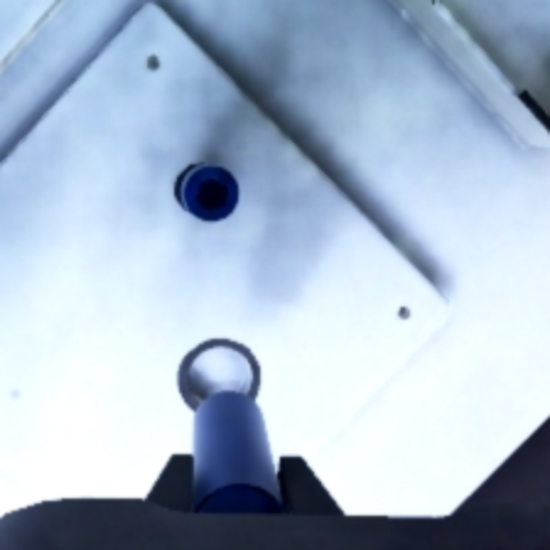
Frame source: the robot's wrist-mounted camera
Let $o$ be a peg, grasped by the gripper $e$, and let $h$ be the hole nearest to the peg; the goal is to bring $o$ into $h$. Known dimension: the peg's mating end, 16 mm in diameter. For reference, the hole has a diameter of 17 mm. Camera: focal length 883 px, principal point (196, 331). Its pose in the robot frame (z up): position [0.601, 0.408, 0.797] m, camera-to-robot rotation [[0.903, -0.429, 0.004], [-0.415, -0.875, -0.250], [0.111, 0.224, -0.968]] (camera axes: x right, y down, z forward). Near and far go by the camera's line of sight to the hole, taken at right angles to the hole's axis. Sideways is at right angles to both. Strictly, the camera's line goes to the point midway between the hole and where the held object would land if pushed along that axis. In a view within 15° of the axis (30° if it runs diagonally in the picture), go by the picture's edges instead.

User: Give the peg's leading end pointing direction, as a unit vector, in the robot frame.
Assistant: [0.11, -0.03, -0.99]

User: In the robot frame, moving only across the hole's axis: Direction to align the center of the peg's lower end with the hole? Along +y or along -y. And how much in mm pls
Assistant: -y, 1.0 mm

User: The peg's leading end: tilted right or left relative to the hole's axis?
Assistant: right

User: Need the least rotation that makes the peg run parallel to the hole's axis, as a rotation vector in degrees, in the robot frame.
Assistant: [2, 7, 0]
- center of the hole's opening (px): (220, 379)
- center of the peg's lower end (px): (228, 424)
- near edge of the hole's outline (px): (206, 350)
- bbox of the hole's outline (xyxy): [187, 347, 252, 410]
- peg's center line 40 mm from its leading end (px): (235, 503)
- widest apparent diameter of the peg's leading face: 72 px
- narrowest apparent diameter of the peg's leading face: 68 px
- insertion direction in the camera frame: [-0.11, -0.22, 0.97]
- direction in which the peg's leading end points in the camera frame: [0.00, -0.25, 0.97]
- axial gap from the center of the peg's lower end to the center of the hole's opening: 35.1 mm
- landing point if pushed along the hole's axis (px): (208, 380)
